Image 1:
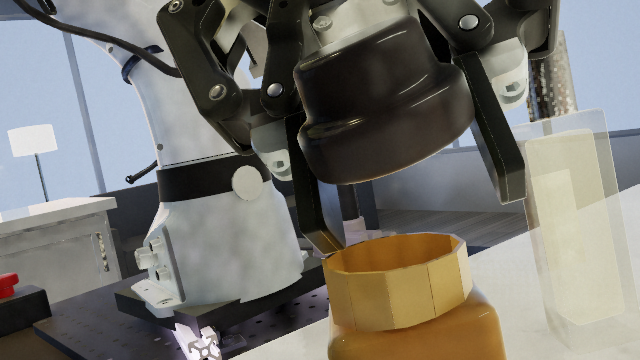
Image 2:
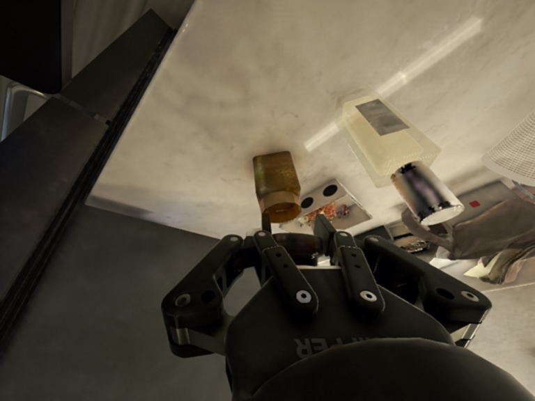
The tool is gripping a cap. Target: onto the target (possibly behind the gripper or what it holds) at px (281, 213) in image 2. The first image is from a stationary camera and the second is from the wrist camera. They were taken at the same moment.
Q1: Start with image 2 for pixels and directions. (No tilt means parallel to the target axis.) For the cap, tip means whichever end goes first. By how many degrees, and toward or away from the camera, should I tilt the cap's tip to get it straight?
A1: 12 degrees, away from the camera.
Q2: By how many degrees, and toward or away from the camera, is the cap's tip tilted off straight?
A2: 12 degrees, toward the camera.
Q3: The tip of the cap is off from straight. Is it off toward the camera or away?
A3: toward
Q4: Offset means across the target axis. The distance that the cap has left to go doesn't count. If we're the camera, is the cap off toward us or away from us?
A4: toward us
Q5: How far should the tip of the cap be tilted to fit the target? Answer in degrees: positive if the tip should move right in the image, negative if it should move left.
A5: -14°
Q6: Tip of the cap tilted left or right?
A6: Right
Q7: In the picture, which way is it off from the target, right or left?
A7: right
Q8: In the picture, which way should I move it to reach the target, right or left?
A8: left
